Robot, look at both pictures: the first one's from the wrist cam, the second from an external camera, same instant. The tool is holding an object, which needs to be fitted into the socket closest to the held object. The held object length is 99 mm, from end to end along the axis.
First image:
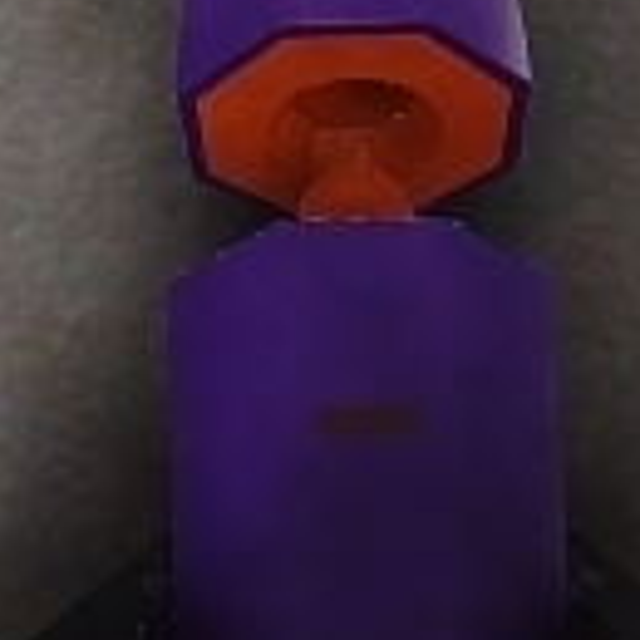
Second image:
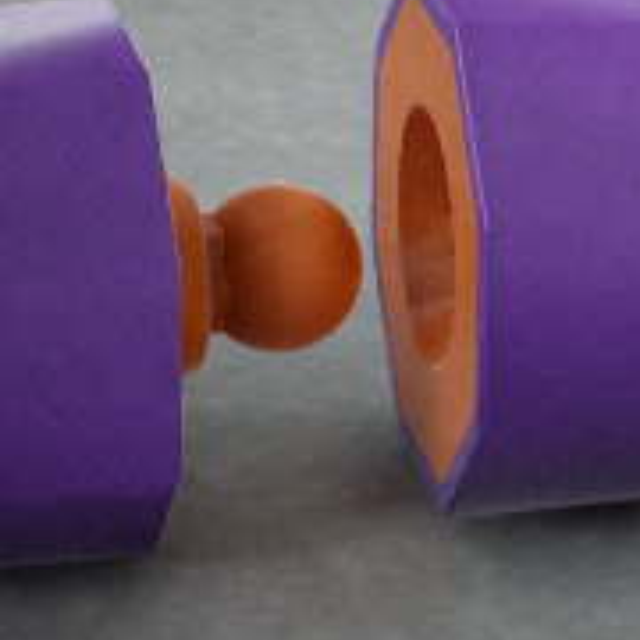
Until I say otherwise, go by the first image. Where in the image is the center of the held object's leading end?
(353, 176)
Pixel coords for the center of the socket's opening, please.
(354, 130)
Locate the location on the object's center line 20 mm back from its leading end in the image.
(360, 361)
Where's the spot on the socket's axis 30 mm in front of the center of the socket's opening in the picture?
(367, 410)
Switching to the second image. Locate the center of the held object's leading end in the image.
(360, 261)
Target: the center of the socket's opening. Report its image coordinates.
(427, 235)
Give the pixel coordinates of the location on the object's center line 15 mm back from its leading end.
(131, 279)
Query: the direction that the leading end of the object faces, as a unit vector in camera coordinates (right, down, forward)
[0.96, -0.08, 0.28]
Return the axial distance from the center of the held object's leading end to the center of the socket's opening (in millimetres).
4
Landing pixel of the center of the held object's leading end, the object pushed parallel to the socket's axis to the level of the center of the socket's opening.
(426, 256)
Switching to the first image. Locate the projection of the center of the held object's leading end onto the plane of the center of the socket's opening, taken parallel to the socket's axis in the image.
(351, 140)
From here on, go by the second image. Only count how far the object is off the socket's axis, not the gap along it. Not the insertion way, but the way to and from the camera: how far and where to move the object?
1 mm closer to the camera
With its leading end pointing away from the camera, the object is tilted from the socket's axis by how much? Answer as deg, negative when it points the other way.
0
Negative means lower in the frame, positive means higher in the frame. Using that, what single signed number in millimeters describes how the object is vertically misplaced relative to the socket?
-1 mm
